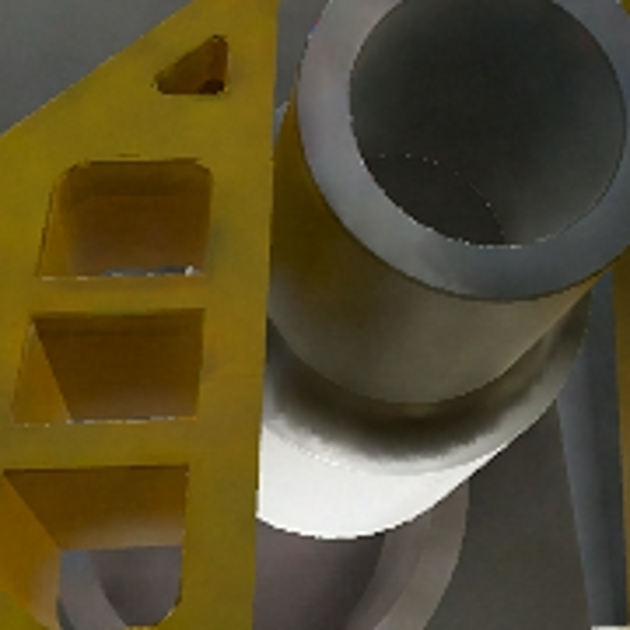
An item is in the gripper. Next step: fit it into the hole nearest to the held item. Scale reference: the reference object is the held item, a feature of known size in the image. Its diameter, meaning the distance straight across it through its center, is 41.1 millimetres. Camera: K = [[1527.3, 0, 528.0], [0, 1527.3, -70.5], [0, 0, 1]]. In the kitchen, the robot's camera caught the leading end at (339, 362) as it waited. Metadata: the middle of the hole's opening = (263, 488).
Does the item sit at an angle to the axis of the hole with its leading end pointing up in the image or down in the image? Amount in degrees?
down, 4°
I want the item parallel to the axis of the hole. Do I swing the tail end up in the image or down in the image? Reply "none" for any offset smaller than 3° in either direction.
down
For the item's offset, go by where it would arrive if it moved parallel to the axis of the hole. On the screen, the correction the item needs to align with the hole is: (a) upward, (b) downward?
(b) downward
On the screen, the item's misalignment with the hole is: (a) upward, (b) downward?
(a) upward
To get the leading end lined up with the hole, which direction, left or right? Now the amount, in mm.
left, 8.2 mm
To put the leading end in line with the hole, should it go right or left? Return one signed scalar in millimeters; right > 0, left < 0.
-8.2
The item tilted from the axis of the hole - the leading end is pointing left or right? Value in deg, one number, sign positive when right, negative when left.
0
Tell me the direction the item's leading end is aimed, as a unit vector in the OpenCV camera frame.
[-0.24, 0.48, 0.84]
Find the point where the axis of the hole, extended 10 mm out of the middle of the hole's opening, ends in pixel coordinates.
(270, 480)
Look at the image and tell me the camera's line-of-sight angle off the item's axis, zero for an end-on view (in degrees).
15°
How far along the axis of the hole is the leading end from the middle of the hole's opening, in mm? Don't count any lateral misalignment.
Hard to tell from nearly end-on: about 0 to 19 mm. A side view would help.
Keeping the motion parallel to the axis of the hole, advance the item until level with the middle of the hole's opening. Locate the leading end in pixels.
(337, 365)
